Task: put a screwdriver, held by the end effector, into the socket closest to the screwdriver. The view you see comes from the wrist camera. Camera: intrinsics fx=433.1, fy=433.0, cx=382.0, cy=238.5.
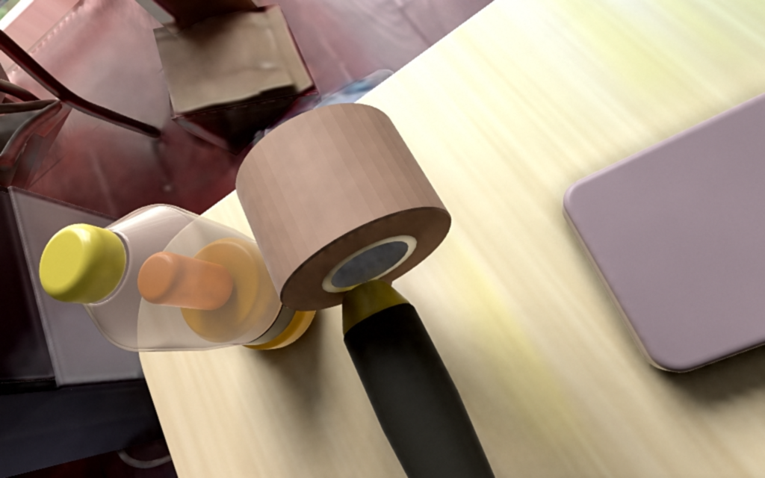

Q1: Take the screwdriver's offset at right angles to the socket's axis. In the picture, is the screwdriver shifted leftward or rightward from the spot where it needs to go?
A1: It's shifted leftward.
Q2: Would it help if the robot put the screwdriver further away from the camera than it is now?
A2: No
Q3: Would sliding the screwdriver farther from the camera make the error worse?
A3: Yes
